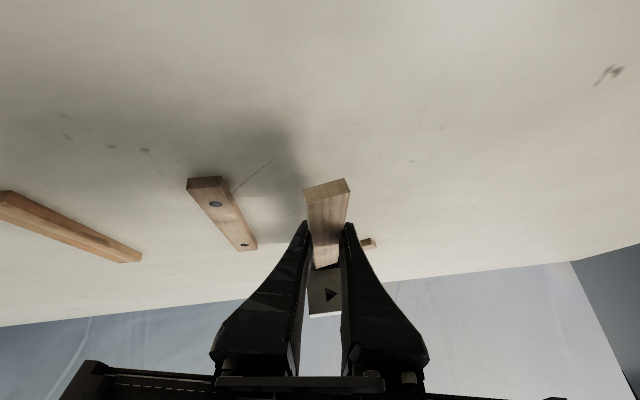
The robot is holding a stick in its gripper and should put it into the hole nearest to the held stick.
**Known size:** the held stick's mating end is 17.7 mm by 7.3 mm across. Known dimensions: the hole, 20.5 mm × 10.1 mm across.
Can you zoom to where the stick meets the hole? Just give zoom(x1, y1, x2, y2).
zoom(280, 200, 380, 300)
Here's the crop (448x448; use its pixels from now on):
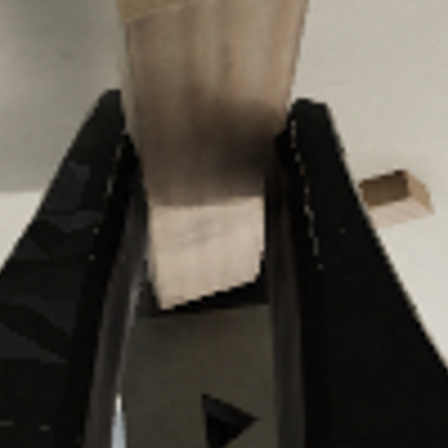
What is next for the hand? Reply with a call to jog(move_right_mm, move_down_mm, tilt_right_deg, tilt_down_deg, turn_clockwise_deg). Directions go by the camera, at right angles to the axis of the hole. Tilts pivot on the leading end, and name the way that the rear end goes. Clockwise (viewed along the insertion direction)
jog(0.4, -0.1, 1, 0, 11)
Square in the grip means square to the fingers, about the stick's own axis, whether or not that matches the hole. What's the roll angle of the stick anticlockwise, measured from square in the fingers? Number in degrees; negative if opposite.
22
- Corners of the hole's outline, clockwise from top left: (143, 254), (258, 241), (267, 298), (149, 312)
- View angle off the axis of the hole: 14°
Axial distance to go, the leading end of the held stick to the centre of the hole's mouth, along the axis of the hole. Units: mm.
Can't tell exactly when looking along the axis: about 0 to 16 mm. A side view would settle it.
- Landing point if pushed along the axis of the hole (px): (202, 276)
